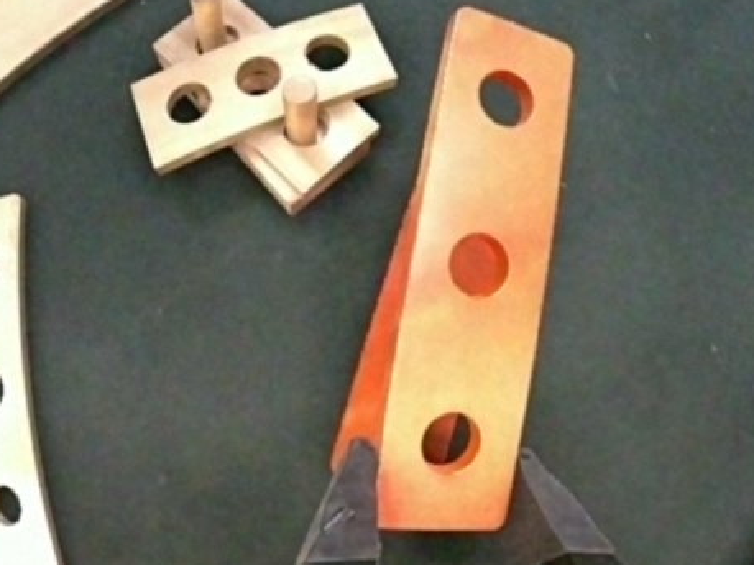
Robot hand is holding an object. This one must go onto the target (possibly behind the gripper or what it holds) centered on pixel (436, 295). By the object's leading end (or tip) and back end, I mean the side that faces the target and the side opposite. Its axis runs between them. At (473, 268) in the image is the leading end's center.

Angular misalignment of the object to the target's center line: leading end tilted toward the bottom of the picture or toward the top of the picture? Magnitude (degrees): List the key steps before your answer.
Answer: Leading end at (473, 268)
10 mm back along its center line: (493, 268)
If it were straight, that would be at (487, 258)
The difference has a component of 8.7 px toward the bottom of the picture
At about 5.15 px/mm, that's 8.7 / 5.15 = 1.7 mm
Its back end leans asin(1.7 / 10) = 10° that way, so its leading end points toward the top of the picture
=> 10° up
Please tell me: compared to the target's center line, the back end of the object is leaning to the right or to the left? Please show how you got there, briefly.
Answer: Leading end at (473, 268)
10 mm back along its center line: (493, 268)
If it were straight, that would be at (487, 258)
The difference has a component of 6.7 px to the right
At about 5.05 px/mm, that's 6.7 / 5.05 = 1.3 mm
Its back end leans asin(1.3 / 10) = 7° that way, so its leading end points to the left
=> right
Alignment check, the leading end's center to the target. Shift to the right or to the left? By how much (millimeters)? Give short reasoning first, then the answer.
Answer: Leading end at (473, 268), target at (436, 295)
Gap along the axis ≈ 38.8 mm
Pushed straight on, it lands at (435, 296)
Its miss has a component of 1.2 px to the left
Scale that way ≈ 3.56 px/mm
Offset = 1.2 / 3.56 = 0.3 mm
=> 0.3 mm right
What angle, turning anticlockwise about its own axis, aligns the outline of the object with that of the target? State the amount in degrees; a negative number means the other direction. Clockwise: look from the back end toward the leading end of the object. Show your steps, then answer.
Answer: Across its leading end, its midline runs from (430, 520) to (511, 35)
Matched to the target, that would run from (393, 516) to (544, 50)
So it's rolled about 9° anticlockwise
=> -9
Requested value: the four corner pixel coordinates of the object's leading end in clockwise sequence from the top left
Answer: (448, 13), (568, 57), (492, 520), (363, 518)
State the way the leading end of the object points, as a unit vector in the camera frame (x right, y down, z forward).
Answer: [-0.35, -0.12, 0.93]
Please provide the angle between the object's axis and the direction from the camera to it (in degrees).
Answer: 23
